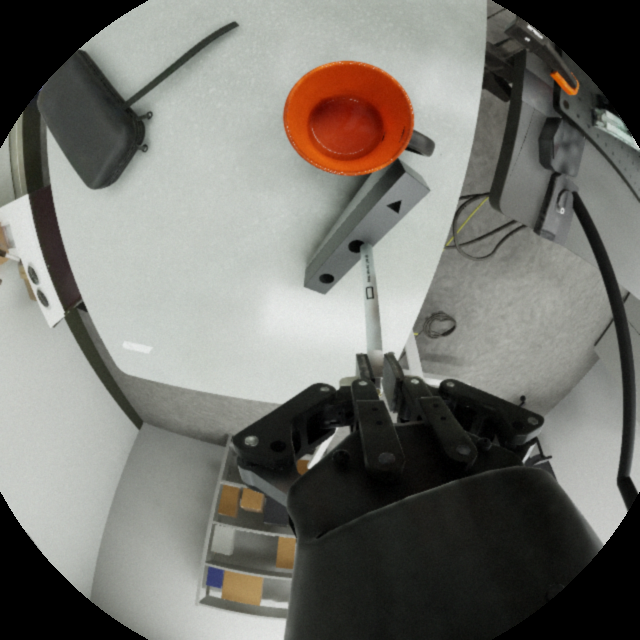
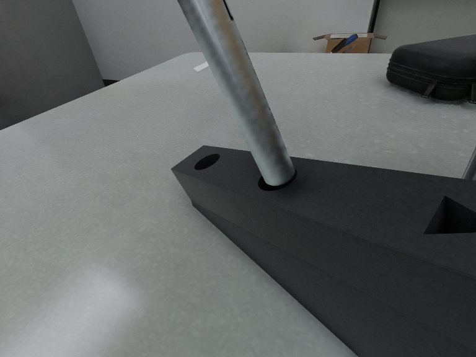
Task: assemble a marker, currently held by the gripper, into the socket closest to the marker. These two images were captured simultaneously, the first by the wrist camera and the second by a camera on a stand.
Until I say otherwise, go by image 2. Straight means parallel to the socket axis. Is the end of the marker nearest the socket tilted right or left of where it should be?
right
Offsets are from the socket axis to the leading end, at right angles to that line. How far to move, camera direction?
8.5 mm away from the camera.
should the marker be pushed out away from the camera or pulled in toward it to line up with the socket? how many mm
pushed out away from the camera, 8.5 mm
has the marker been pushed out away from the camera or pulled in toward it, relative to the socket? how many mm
pulled in toward the camera, 8.5 mm
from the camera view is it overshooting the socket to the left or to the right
to the right
